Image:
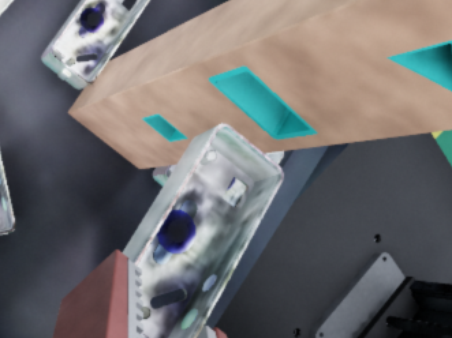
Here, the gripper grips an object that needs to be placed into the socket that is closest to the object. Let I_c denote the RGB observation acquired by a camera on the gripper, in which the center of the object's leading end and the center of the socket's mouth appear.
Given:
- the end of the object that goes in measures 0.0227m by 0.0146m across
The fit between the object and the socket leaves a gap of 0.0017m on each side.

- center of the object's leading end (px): [243, 148]
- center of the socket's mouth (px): [261, 105]
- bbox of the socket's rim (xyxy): [213, 71, 310, 135]
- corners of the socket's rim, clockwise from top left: [213, 82], [247, 71], [310, 129], [273, 135]
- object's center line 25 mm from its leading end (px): [198, 226]
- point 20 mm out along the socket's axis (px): [228, 161]
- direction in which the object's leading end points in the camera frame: [0.49, -0.80, 0.34]
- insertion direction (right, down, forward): [0.50, -0.82, 0.26]
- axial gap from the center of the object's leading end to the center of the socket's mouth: 20 mm
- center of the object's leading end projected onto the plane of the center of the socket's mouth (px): [278, 88]

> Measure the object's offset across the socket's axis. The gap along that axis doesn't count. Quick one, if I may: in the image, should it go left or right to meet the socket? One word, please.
left

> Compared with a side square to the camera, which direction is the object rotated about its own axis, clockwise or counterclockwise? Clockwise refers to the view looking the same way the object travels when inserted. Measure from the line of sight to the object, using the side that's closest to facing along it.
clockwise

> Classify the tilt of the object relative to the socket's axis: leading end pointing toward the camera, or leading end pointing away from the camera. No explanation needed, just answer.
away

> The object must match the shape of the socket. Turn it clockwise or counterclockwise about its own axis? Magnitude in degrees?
clockwise, 7°

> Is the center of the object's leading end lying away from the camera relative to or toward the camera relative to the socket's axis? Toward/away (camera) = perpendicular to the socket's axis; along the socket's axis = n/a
toward

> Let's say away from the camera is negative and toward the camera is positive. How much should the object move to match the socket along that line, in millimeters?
-14 mm

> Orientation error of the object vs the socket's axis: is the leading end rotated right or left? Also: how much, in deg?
0°
